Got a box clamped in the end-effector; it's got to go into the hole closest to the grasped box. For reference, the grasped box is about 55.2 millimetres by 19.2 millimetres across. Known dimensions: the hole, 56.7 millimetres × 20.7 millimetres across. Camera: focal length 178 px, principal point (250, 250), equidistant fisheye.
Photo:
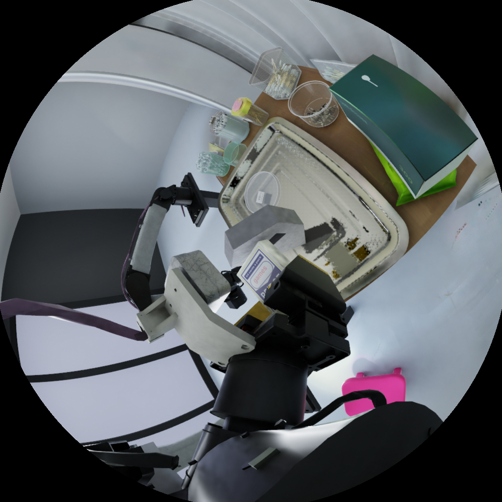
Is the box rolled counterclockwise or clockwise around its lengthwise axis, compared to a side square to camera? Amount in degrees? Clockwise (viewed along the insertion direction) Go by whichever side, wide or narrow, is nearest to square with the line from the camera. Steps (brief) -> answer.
Across its leading end, its midline runs from (240, 272) to (262, 239)
Square to the camera, that would run from (233, 273) to (268, 241)
So it's rolled about 36° counterclockwise
Answer: 36° counterclockwise

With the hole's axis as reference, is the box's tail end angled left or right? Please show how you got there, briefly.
Leading end at (251, 257)
30 mm back along its center line: (268, 275)
If it were straight, that would be at (262, 280)
The difference has a component of 7.3 px right
At about 0.9 px/mm, that's 7.3 / 0.9 = 8.1 mm
Its tail end leans asin(8.1 / 30) = 16° that way, so its leading end points left
Answer: Right

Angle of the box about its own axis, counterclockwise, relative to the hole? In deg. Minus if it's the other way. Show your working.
Across its leading end, its midline runs from (240, 272) to (262, 239)
Matched to the hole, that would run from (241, 272) to (262, 239)
So it's rolled about 1° clockwise
Answer: -1
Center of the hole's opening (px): (266, 246)
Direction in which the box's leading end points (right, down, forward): [-0.65, -0.68, 0.34]
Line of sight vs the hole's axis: 71°
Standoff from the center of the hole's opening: 8.3 mm
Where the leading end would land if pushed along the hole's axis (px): (247, 251)
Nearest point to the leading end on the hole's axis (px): (269, 252)
